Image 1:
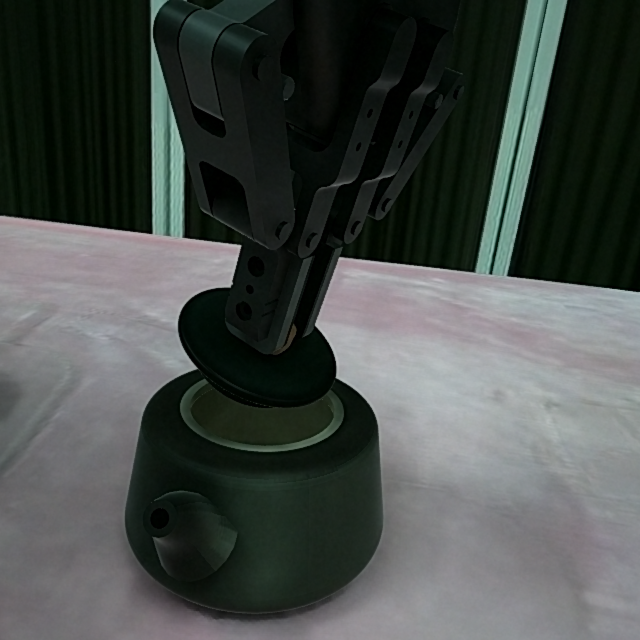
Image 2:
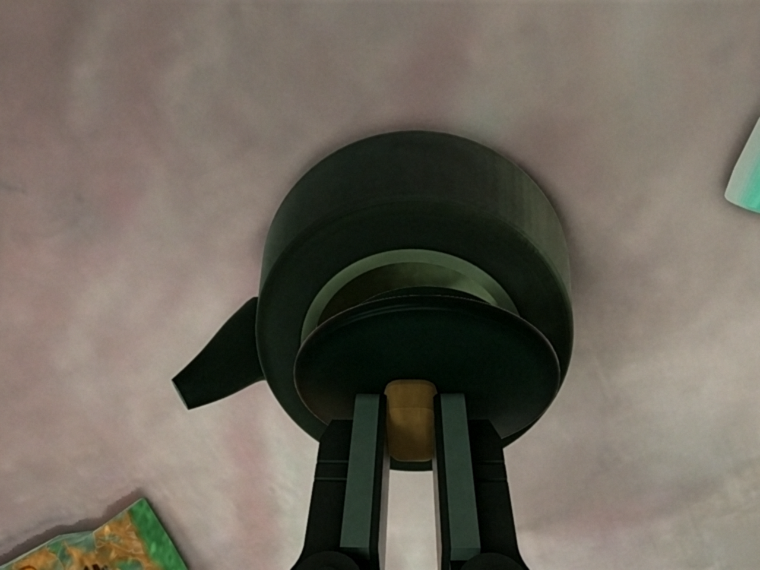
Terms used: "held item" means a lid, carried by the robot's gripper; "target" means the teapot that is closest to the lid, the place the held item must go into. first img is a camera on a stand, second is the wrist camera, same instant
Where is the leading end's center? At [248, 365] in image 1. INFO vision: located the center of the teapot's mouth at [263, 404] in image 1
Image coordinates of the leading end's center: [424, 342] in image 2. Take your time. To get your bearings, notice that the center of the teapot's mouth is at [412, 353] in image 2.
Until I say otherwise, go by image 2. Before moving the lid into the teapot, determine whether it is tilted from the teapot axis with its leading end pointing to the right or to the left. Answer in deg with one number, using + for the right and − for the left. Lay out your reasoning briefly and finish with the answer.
Leading end at [424, 342]
20 mm back along its center line: [425, 415]
If it were straight, that would be at [425, 388]
The difference has a component of 0.2 px to the right
At about 4.58 px/mm, that's 0.2 / 4.58 = 0.0 mm
Its tail end leans asin(0.0 / 20) = 0° that way
Final answer: 0
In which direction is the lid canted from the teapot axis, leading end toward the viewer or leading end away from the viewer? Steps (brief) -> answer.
If it were straight, the lid would be seen about 30° from end-on
It's seen about 53° from end-on
Its tail end leans 53 - 30 = 23° away from the viewer, so its leading end points toward the viewer
Final answer: Toward
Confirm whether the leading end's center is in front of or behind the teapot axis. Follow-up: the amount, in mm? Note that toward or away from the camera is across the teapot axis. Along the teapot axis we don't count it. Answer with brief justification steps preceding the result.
Image 2: leading end at [424, 342], teapot at [412, 353]
Image 1: leading end at [248, 365], teapot at [263, 404]
Let g be the gap along the axis, d the offset away from image 2's camera, and s the offset to the right in image 2
s ≈ 3.2 mm
In image 2 it looks -2.8 mm out along the axis: 0.51 g + 0.86 d - 0.02 s = -2.8
In image 1 it looks 14.0 mm out along the axis: 0.87 g - 0.29 d + 0.4 s = 14.0
Solving: g = 11.3 mm, d = -9.9 mm
Final answer: 9.9 mm in front
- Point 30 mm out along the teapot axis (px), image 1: [267, 329]
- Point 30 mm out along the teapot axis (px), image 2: [410, 422]
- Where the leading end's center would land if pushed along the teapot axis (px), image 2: [424, 320]
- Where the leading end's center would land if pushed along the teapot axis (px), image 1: [247, 392]
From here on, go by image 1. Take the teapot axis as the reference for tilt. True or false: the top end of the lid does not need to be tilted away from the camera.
False
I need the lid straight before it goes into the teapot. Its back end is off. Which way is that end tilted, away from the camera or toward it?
Toward the camera.
